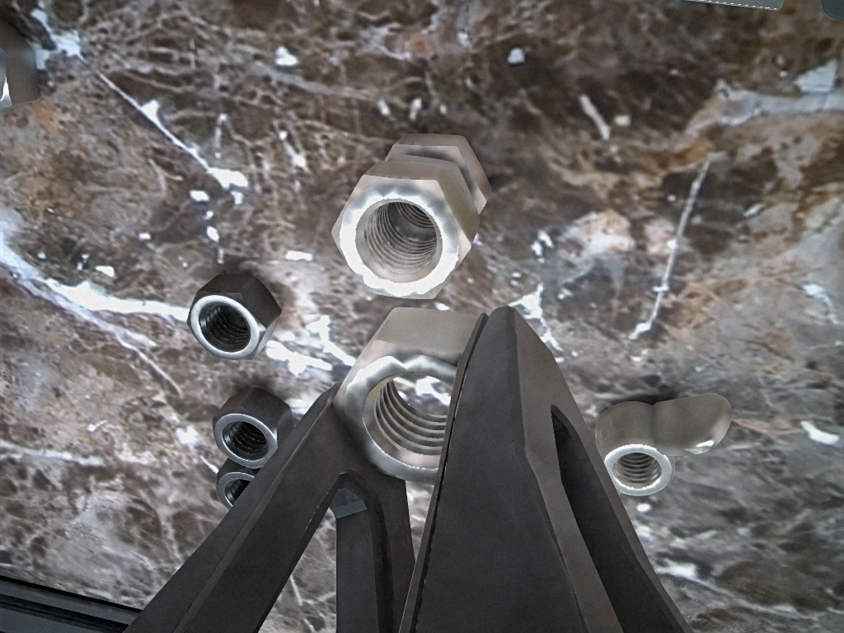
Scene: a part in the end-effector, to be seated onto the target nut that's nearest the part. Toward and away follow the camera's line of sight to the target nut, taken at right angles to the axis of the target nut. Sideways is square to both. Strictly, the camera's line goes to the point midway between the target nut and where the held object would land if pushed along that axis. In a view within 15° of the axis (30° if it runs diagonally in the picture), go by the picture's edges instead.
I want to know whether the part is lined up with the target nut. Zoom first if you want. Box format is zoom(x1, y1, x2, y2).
zoom(280, 40, 760, 520)
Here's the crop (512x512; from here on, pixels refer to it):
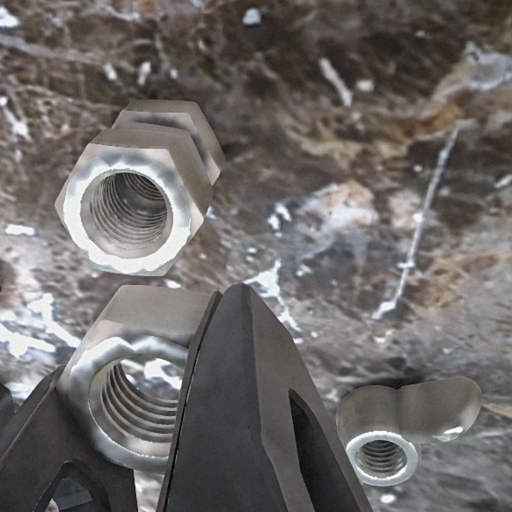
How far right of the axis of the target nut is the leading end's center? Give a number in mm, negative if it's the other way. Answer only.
+16.1
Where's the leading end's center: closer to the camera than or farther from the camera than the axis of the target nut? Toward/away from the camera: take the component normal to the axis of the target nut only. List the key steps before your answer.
Leading end at (167, 357), target nut at (125, 214)
Gap along the axis ≈ 24.0 mm
Pushed straight on, it lands at (193, 284)
Its miss has a component of 31.8 px farther from the camera
Scale that way ≈ 5.05 px/mm
Offset = 31.8 / 5.05 = 6.3 mm
So: Farther
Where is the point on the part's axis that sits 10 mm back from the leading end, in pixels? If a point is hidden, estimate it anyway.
(152, 397)
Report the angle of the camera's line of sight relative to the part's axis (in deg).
35°
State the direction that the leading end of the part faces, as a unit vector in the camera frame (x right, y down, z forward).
[0.22, -0.46, 0.86]
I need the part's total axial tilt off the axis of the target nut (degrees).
1°
